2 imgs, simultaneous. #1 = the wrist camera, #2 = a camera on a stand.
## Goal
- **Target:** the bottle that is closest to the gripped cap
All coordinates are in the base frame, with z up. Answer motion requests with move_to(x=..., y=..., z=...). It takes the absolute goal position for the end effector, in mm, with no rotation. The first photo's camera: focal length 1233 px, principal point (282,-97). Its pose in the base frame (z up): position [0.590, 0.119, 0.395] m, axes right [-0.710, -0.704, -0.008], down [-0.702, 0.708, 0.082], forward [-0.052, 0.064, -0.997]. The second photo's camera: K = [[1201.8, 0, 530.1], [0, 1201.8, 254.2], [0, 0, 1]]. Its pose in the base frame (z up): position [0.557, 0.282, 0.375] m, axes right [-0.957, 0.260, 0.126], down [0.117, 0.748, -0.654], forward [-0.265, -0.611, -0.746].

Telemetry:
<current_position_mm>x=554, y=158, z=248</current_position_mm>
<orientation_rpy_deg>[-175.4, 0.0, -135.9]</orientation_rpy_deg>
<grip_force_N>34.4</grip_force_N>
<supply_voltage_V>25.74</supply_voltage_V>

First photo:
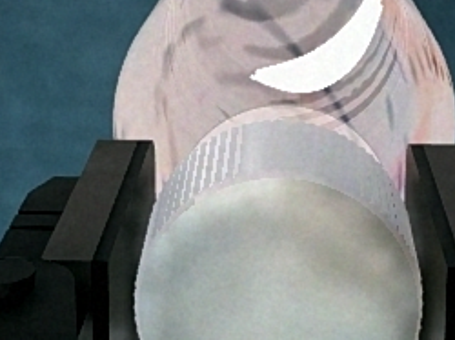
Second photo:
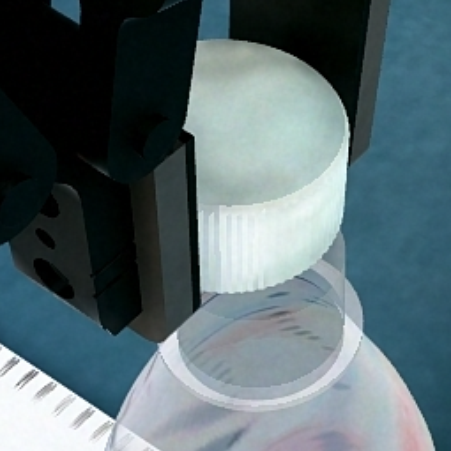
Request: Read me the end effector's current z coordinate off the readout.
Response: 248
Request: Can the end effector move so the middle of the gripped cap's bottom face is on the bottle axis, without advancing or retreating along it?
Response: move_to(x=551, y=161, z=248)
